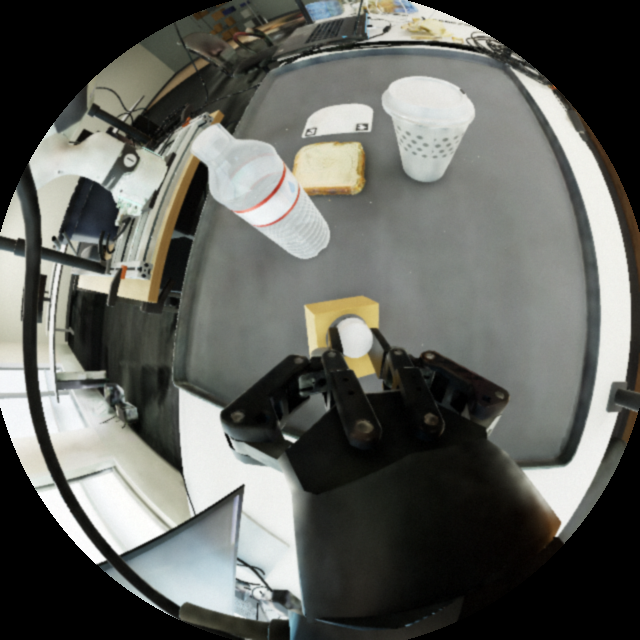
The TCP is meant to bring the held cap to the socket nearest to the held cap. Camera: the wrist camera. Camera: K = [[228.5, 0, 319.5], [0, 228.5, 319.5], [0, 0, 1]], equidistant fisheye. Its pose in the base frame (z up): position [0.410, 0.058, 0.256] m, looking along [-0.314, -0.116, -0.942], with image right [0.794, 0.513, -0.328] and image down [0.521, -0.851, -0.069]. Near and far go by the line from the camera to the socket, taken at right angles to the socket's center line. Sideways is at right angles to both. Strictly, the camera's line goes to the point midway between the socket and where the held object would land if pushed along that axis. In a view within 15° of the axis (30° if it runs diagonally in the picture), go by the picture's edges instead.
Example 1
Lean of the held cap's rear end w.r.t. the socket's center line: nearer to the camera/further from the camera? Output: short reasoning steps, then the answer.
If it were straight, the held cap would be seen about 34° from end-on
It's seen about 19° from end-on
Its rear end leans 34 - 19 = 15° nearer to the camera, so its leading end points further from the camera
Answer: nearer
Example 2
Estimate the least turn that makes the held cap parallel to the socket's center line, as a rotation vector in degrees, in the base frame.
[-1, 16, 1]
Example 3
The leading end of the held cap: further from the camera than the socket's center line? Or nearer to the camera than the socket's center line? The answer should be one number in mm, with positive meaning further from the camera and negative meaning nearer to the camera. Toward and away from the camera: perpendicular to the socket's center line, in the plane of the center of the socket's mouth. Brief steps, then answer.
Leading end at (351, 335), socket at (347, 335)
Gap along the axis ≈ 14.4 mm
Pushed straight in, it lands at (344, 328)
Its miss has a component of 7.3 px nearer to the camera
Scale that way ≈ 1.02 px/mm
Offset = 7.3 / 1.02 = 7.2 mm
Answer: -7.2
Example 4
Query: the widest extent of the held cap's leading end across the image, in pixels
36 px
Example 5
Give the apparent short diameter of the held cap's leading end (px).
34 px
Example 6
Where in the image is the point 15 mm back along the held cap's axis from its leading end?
(355, 340)
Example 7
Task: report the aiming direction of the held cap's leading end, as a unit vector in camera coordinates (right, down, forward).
[-0.05, -0.20, 0.98]
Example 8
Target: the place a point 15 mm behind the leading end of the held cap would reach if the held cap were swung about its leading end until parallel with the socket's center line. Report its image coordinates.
(360, 342)
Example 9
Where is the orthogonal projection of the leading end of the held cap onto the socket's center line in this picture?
(355, 342)
